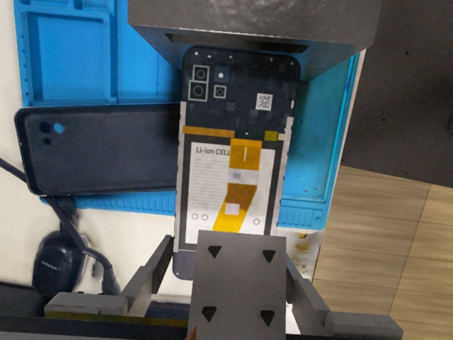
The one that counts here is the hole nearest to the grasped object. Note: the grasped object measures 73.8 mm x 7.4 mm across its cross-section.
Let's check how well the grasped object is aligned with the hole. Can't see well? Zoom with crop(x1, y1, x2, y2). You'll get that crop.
crop(70, 0, 350, 280)
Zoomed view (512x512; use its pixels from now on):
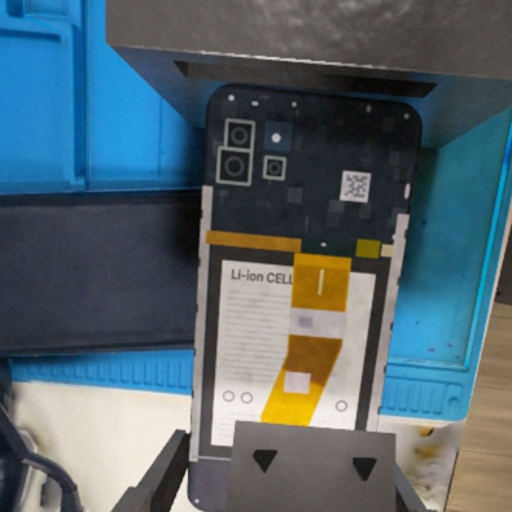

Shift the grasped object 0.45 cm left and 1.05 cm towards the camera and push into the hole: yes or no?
No. Twist the grasped object 2 deg counterclockwise, as seen from its rear end. Then make that move, and guide it straight in.

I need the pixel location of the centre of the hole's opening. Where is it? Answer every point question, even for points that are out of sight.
(304, 80)

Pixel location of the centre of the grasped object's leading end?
(317, 96)

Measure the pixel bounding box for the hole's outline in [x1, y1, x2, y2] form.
[172, 60, 438, 98]

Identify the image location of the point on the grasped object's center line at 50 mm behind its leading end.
(302, 243)

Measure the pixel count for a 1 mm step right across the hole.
3.2

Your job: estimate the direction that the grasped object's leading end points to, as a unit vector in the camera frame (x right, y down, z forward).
[0.09, -0.98, -0.20]

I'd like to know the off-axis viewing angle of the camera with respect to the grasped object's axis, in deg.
73 deg

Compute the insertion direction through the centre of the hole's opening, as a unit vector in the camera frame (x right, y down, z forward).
[0.09, -0.98, -0.20]

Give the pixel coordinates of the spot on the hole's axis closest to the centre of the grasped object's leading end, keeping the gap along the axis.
(304, 83)

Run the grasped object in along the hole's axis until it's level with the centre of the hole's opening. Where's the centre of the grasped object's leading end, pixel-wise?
(317, 92)

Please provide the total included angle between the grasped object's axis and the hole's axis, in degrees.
0 deg
